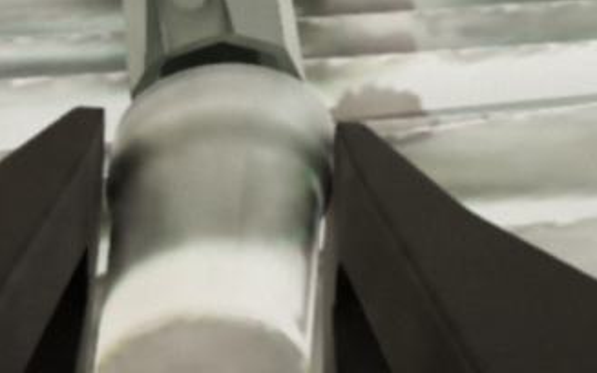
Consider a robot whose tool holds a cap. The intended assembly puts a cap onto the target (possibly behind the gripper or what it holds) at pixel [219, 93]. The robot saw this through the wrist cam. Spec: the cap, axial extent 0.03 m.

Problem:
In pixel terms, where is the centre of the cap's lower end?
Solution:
(224, 138)

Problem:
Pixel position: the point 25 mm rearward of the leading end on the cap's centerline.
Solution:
(205, 339)

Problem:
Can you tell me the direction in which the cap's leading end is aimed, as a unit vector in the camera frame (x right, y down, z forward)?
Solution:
[0.00, -0.60, 0.80]

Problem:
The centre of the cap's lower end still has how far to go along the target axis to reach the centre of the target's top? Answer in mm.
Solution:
3.6 mm

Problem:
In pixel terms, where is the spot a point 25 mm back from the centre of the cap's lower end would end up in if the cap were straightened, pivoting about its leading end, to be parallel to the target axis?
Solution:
(253, 354)

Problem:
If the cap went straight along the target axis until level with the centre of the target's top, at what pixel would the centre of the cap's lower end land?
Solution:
(220, 110)

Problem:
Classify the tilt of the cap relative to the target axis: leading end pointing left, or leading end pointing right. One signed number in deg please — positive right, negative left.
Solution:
9.0

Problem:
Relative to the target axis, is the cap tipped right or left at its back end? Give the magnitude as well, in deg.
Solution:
Left, 9.0°

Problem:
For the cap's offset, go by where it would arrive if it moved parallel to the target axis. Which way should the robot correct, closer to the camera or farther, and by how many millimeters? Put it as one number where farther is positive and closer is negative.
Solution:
-2.6 mm

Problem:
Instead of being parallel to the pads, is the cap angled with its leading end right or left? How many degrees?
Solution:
Right, 2.0°

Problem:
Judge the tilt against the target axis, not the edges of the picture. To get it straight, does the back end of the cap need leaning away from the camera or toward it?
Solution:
Away from the camera

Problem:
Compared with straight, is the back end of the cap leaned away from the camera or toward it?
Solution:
Toward the camera
